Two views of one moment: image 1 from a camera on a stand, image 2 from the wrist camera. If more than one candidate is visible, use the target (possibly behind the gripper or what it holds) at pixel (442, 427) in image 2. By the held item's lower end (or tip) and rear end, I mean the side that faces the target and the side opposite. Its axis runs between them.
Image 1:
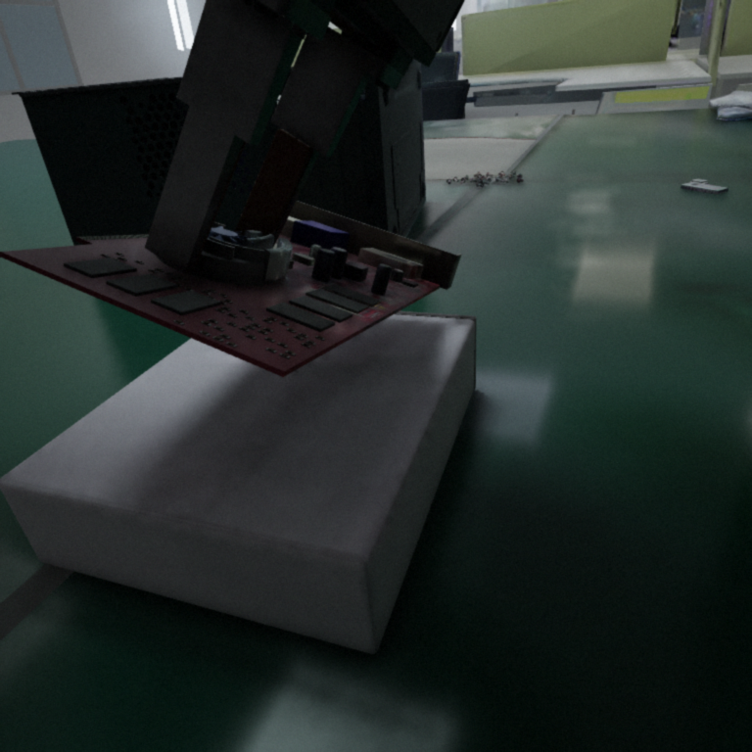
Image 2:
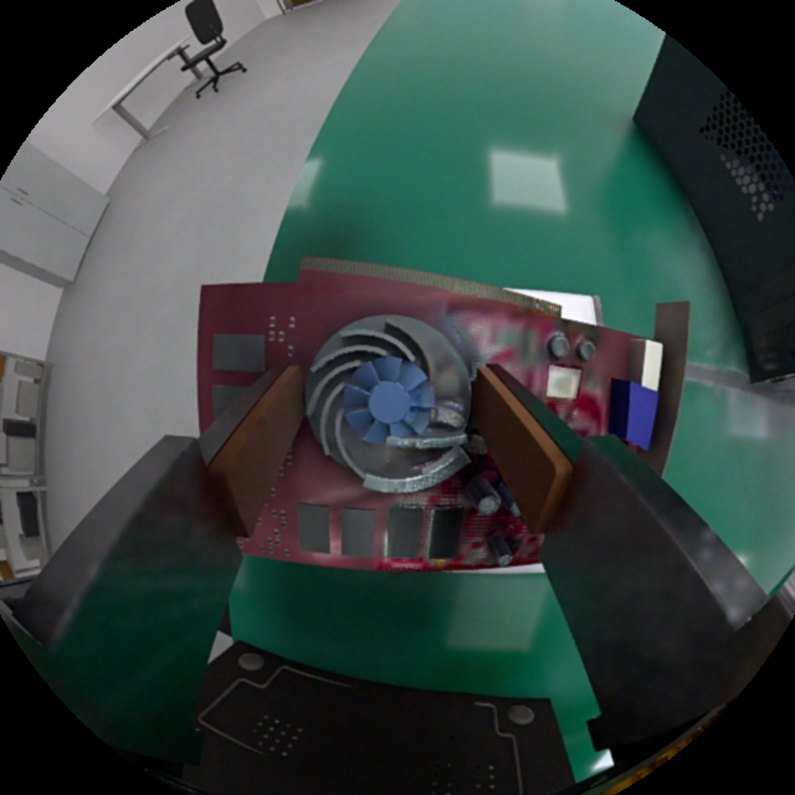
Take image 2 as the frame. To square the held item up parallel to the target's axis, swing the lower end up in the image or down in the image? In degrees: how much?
Down, 17.1°
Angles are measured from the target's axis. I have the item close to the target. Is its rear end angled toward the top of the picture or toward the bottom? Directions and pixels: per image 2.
Bottom
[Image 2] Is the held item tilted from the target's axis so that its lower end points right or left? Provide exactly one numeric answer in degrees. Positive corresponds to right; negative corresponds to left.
-11.8
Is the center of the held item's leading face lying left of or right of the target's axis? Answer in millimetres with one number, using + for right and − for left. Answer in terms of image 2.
5.7
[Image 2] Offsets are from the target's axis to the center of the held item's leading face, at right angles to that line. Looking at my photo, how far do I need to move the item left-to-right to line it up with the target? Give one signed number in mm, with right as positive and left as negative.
-5.7 mm
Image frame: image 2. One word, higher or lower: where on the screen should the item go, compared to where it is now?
higher
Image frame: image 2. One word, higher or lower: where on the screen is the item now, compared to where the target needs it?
lower
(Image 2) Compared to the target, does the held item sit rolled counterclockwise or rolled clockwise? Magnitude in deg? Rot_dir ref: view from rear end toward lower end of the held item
Clockwise, 1.0°
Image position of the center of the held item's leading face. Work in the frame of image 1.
[279, 273]
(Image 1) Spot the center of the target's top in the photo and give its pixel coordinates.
[279, 381]
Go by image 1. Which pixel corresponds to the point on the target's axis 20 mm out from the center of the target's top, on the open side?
[271, 342]
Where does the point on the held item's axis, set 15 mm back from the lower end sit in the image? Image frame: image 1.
[286, 237]
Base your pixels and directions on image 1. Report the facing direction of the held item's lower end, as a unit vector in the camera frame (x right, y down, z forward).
[-0.26, 0.89, 0.38]
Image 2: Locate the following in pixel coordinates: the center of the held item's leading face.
[457, 443]
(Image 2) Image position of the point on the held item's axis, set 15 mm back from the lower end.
[469, 460]
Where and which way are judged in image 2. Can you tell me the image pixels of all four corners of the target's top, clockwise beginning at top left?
[296, 291], [600, 295], [593, 570], [276, 546]
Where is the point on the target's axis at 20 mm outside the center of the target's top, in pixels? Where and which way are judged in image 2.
[441, 426]
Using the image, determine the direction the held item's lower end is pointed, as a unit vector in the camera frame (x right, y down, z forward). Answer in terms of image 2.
[-0.04, -0.18, 0.98]
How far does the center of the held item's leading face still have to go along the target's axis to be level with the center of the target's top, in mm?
49.0 mm
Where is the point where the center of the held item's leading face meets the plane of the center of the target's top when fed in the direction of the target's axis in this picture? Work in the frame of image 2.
[455, 440]
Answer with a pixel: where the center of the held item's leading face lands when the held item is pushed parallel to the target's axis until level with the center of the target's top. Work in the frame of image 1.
[297, 376]
